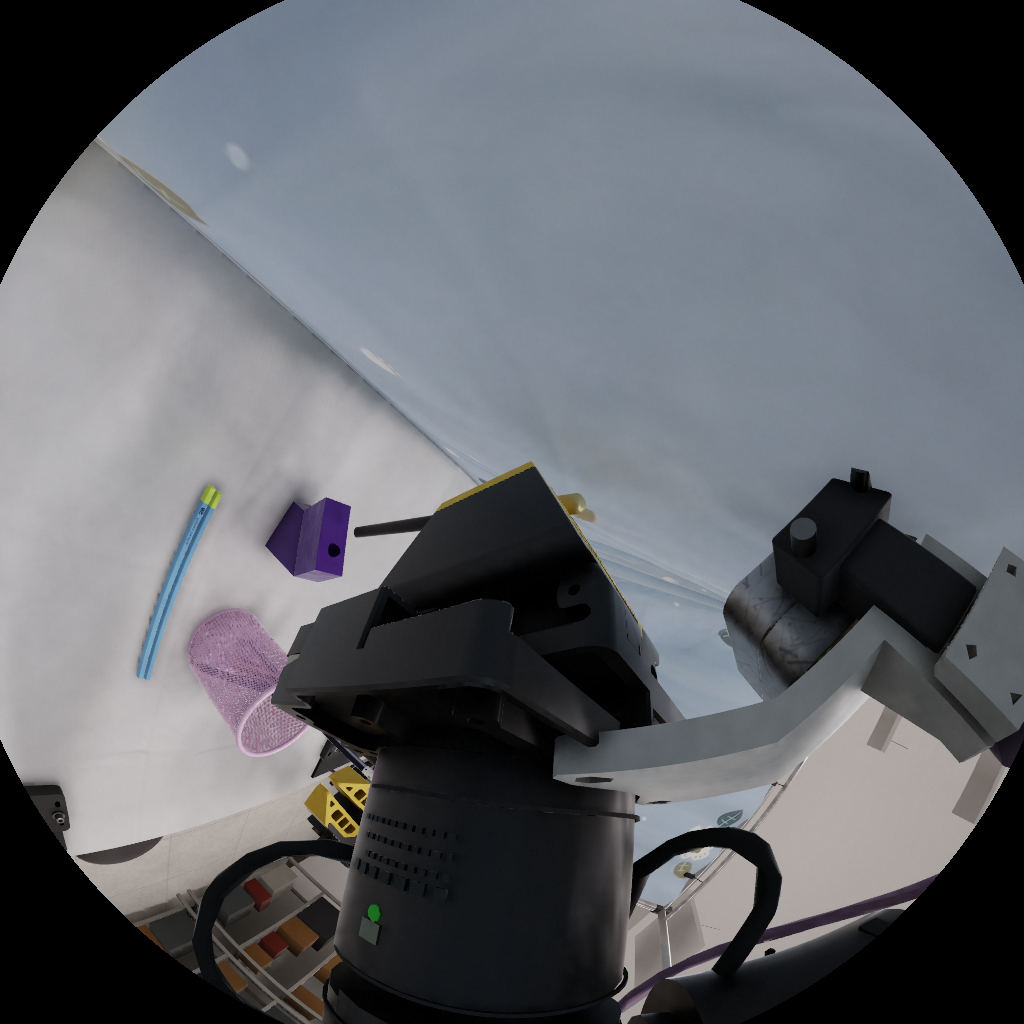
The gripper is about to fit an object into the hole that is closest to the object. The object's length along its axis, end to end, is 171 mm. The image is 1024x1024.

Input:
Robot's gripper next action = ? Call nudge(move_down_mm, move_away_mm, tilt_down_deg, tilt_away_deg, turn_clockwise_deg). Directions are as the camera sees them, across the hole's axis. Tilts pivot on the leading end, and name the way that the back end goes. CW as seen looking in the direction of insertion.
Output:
nudge(5.5, -9.6, -6, 10, 0)
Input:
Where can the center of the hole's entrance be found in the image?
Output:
[333, 550]
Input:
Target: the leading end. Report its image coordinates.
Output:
[358, 532]
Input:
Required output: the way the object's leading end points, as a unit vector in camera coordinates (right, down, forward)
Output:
[-0.74, 0.10, 0.67]
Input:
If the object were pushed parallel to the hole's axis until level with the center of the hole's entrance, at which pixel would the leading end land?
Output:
[341, 538]
